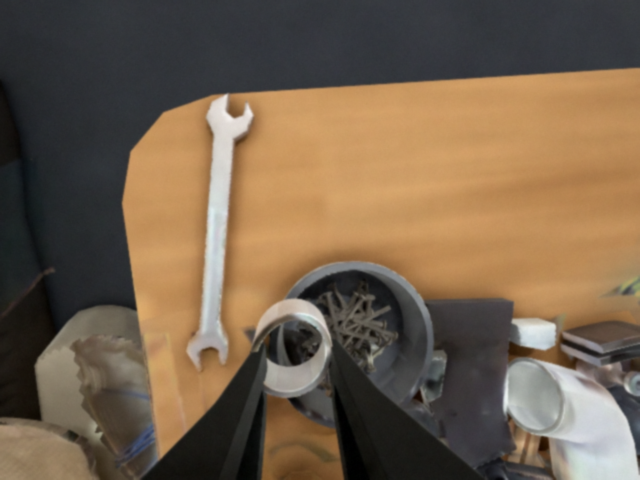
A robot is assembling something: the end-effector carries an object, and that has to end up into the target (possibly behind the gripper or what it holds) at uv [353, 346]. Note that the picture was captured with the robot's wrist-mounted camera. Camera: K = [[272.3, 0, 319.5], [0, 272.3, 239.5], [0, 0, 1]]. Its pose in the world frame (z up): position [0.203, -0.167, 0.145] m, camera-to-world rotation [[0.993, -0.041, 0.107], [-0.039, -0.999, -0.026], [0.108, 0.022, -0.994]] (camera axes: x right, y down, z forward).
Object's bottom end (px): (291, 334)
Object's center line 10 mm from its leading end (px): (291, 344)
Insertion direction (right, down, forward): [-0.11, -0.02, 0.99]
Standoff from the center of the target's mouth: 11 mm
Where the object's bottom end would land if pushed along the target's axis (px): (291, 325)
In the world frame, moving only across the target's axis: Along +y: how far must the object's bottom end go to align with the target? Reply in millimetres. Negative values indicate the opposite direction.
-12
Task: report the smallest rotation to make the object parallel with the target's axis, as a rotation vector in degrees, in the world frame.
[-1, 0, 0]
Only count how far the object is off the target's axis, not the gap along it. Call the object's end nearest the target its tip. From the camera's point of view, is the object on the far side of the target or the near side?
The near side
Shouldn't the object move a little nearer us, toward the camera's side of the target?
No
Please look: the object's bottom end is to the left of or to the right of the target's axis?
Left
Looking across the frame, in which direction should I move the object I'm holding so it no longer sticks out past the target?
To the right.
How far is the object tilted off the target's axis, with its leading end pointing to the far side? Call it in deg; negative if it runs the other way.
-1
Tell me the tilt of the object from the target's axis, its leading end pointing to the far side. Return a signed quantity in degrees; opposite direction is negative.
-1
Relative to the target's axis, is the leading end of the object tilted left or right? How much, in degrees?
1 degree right
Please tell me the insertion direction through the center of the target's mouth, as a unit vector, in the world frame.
[0.00, 0.00, -1.00]
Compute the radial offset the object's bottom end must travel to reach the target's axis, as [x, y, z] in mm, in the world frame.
[27.7, -11.8, 0.0]
